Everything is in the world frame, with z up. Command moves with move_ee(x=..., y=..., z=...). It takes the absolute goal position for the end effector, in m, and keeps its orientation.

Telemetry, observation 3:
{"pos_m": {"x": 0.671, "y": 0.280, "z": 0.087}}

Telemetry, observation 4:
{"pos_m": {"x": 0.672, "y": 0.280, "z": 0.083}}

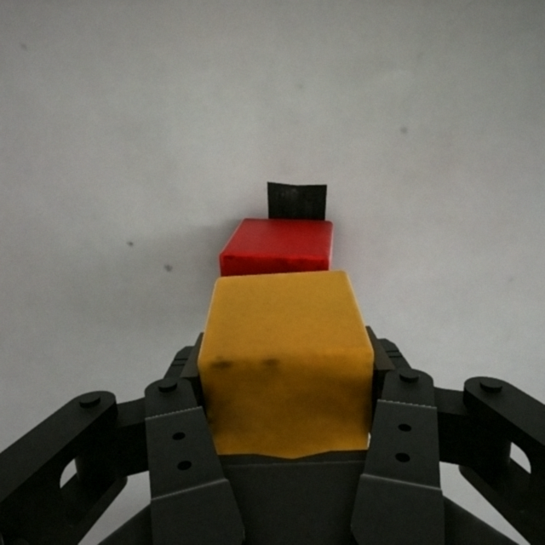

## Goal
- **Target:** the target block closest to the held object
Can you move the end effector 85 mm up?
move_ee(x=0.672, y=0.280, z=0.168)
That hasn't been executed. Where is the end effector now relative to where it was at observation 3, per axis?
{"x": 0.001, "y": 0.000, "z": -0.004}
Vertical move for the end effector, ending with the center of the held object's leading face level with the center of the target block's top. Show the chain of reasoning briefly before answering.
Now at {"x": 0.672, "y": 0.280, "z": 0.083}
Move by {"x": 0.000, "y": 0.000, "z": -0.021}
x: 0.672 + 0.000 = 0.672
y: 0.280 + 0.000 = 0.280
z: 0.083 - 0.021 = 0.062
Answer: move_ee(x=0.672, y=0.280, z=0.062)
